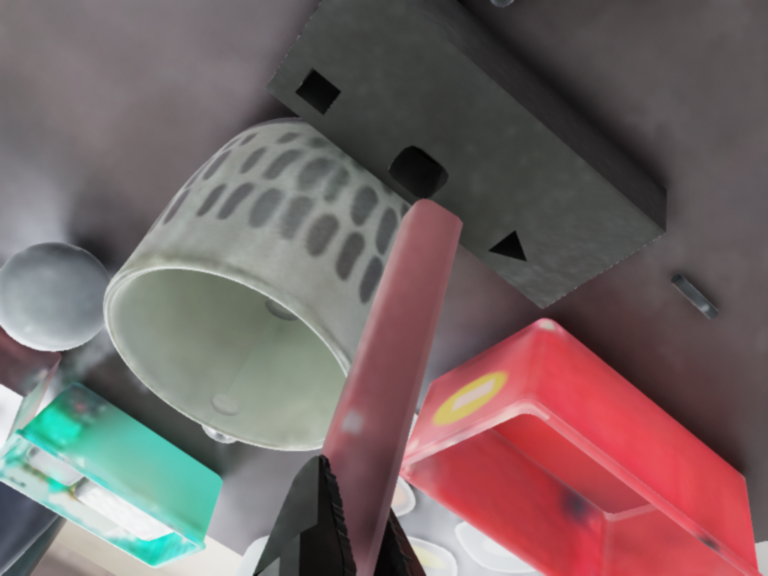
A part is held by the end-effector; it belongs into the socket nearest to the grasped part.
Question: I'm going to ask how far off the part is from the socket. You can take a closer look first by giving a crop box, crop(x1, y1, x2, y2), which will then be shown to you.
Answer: crop(240, 60, 580, 400)
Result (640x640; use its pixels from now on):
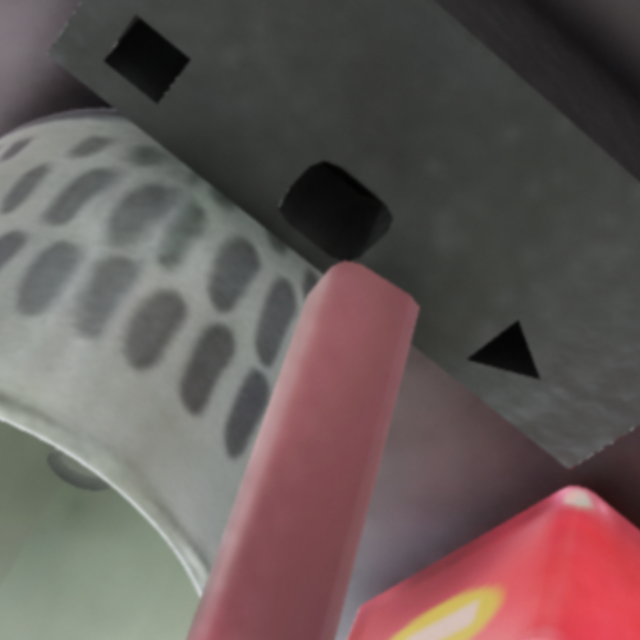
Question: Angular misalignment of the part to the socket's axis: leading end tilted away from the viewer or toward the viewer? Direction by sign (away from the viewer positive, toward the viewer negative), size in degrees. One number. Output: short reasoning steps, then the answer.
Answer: Leading end at [361, 307]
50 mm back along its center line: [291, 539]
If it were straight, that would be at [270, 527]
The difference has a component of 3.3 px away from the viewer
At about 4.65 px/mm, that's 3.3 / 4.65 = 0.7 mm
Its tail end leans asin(0.7 / 50) = 1° that way, so its leading end points toward the viewer
Final answer: -1
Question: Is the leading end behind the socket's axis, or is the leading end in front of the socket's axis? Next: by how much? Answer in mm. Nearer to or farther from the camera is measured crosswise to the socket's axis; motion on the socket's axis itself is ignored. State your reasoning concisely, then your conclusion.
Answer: Leading end at [361, 307], socket at [335, 213]
Gap along the axis ≈ 29.7 mm
Pushed straight in, it lands at [402, 208]
Its miss has a component of 32.2 px toward the viewer
Scale that way ≈ 4.54 px/mm
Offset = 32.2 / 4.54 = 7.1 mm
Final answer: In front, 7.1 mm
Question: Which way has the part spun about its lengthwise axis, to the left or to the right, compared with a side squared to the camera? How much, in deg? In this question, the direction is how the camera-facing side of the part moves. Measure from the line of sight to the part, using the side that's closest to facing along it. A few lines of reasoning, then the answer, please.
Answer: Across its leading end, its midline runs from [319, 281] to [403, 333]
Square to the camera, that would run from [313, 292] to [410, 322]
So it's rolled about 20° to the right
Final answer: Right, 20°
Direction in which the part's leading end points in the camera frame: [0.24, -0.70, 0.67]
